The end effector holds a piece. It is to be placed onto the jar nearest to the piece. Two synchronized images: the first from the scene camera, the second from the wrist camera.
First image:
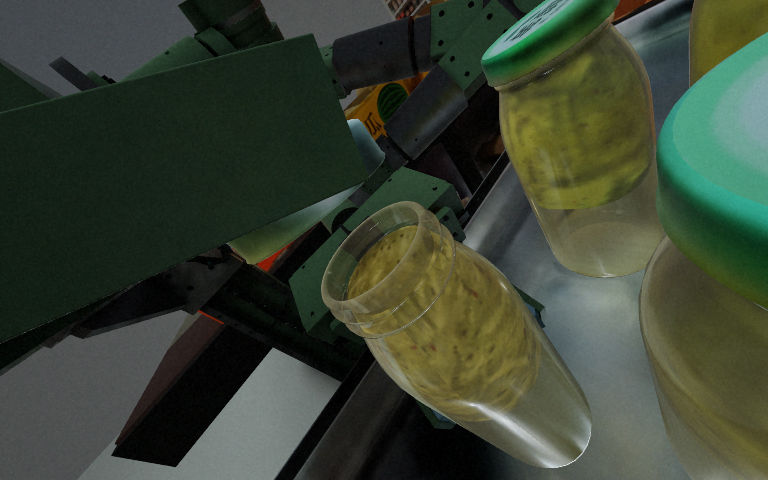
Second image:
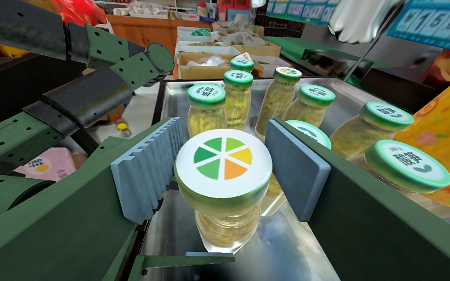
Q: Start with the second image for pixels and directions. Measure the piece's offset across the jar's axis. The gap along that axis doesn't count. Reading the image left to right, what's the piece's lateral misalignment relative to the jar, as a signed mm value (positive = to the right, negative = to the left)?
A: -7 mm

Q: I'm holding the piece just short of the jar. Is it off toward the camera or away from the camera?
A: It's off toward the camera.

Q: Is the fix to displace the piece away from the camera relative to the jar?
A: Yes

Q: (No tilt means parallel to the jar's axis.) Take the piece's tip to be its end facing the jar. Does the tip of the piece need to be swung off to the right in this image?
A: No.

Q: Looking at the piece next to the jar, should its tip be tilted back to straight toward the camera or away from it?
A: Its tip should be tilted back away from the camera.

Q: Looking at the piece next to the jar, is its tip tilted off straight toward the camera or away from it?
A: Its tip is tilted off toward the camera.

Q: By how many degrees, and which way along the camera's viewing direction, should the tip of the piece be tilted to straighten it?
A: 5° away from the camera
